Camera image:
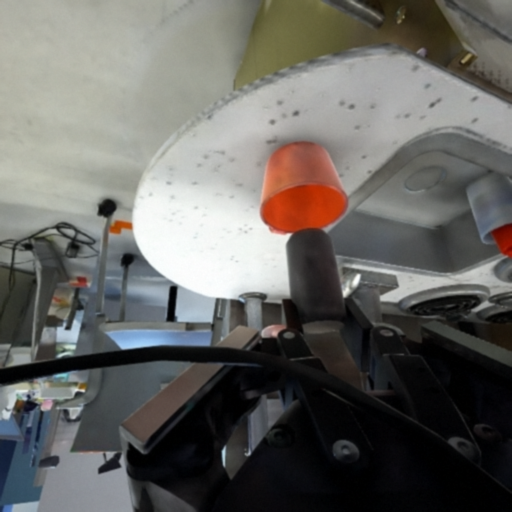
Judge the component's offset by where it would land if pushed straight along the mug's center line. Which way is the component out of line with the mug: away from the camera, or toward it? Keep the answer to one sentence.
It is out of line toward the camera.
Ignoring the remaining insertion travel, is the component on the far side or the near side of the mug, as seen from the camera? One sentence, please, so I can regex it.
It is on the near side.
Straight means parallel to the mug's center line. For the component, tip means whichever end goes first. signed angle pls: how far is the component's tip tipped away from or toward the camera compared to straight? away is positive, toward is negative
+3°
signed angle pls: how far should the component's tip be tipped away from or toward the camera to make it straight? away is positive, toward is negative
-3°
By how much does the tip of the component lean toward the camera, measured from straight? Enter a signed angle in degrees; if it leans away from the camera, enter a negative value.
-3°
